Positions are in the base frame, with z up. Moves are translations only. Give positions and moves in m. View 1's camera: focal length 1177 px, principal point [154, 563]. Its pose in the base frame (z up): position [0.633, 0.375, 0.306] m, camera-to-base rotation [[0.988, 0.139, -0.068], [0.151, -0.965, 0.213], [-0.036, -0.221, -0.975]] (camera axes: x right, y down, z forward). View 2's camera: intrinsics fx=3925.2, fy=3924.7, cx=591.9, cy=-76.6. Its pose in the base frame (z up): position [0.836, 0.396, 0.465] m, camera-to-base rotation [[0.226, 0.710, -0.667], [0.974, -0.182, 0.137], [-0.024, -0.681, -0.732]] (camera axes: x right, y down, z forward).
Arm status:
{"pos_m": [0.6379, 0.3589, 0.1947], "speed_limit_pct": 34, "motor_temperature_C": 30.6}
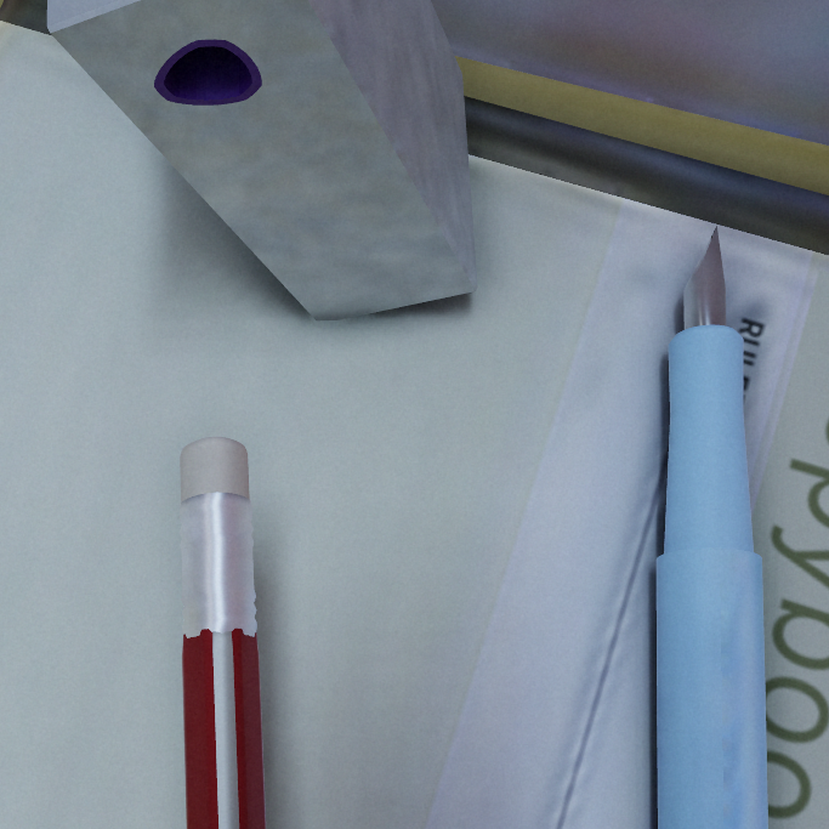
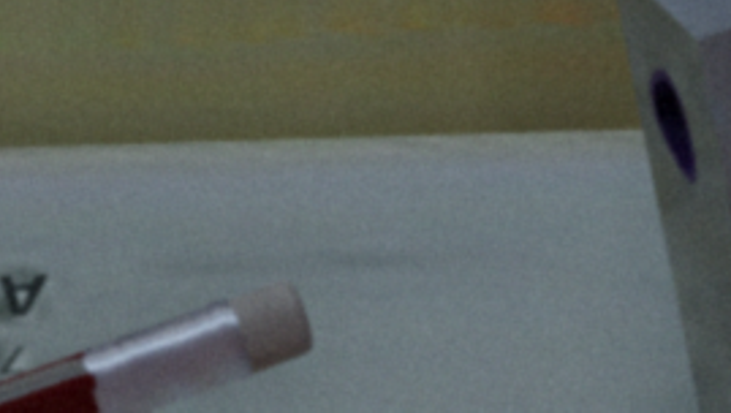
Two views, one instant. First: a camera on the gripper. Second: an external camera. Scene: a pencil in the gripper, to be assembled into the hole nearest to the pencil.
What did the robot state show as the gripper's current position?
[0.6379, 0.3589, 0.1947]

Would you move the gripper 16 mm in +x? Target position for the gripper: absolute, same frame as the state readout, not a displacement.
[0.6539, 0.3589, 0.1947]
